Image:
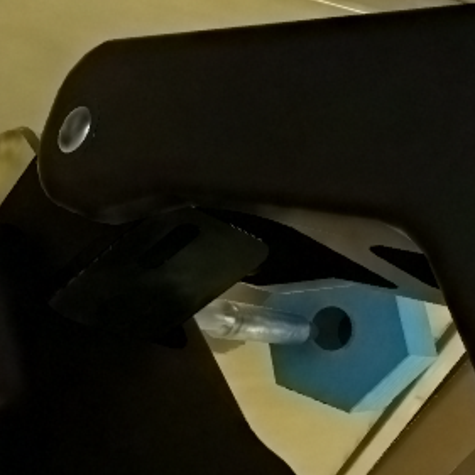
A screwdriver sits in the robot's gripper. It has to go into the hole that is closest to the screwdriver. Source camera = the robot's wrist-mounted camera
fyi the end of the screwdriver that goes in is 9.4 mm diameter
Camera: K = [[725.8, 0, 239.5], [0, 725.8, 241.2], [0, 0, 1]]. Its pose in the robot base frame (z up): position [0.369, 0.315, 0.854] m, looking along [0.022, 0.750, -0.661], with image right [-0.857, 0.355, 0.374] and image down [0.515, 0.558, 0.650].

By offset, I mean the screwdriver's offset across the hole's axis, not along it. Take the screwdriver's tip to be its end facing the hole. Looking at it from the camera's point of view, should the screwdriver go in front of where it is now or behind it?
front

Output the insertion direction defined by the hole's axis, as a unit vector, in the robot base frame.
[-0.33, 0.90, -0.27]

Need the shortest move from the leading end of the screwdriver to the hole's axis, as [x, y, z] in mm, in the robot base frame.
[-4.0, -0.9, 1.7]

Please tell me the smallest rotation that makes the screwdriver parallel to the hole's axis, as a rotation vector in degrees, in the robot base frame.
[0, 0, 1]

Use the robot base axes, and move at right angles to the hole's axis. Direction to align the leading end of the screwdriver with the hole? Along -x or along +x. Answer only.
-x
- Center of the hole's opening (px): [331, 328]
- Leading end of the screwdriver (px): [316, 332]
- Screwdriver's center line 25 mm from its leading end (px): [281, 327]
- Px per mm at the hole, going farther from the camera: 3.0
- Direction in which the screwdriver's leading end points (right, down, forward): [0.49, 0.16, 0.86]
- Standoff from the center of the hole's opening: 1.4 mm
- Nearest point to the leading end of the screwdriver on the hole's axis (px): [329, 328]
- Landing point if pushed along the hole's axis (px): [318, 332]
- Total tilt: 1°
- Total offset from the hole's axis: 4.5 mm
